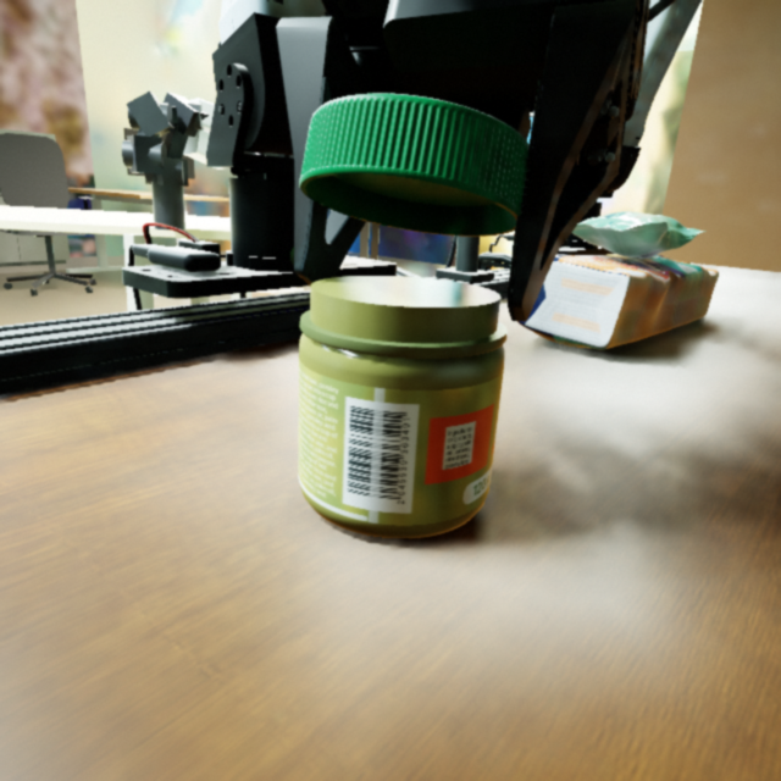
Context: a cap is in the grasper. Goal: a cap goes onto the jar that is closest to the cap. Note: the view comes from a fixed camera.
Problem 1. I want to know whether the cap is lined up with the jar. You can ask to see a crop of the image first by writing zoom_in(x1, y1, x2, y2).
zoom_in(160, 0, 550, 390)
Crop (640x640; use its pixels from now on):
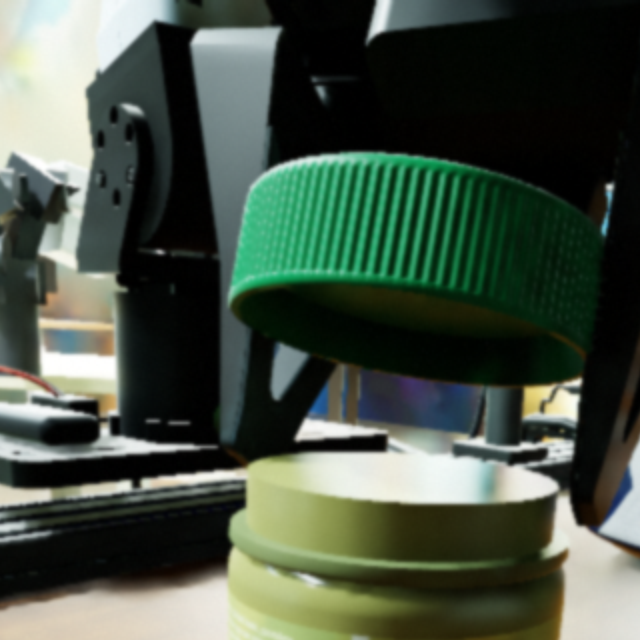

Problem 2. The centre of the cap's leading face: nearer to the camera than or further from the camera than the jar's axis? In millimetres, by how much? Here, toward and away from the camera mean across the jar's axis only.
Unclear from this view: somewhere between 6.0 mm nearer and 5.0 mm further. A closer look or another angle would help.

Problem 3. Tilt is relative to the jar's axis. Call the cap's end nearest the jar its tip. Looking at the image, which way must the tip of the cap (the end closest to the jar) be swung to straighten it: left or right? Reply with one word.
right

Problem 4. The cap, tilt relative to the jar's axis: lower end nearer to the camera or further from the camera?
Nearer

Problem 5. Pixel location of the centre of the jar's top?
(402, 474)

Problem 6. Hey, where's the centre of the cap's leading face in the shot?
(410, 343)

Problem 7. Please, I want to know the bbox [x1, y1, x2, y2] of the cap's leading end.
[229, 282, 595, 388]

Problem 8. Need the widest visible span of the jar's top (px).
313 px

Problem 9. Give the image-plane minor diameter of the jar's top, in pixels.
49 px

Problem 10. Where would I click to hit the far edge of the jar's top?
(404, 453)

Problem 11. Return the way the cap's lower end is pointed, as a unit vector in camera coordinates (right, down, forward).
[-0.17, 0.98, 0.09]

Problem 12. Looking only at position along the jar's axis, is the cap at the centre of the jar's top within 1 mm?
No

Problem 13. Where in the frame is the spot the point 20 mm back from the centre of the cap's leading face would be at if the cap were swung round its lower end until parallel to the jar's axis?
(418, 225)

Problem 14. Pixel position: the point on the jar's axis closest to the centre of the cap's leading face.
(410, 343)

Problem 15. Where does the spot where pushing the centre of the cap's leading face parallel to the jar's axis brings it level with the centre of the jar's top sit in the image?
(402, 474)
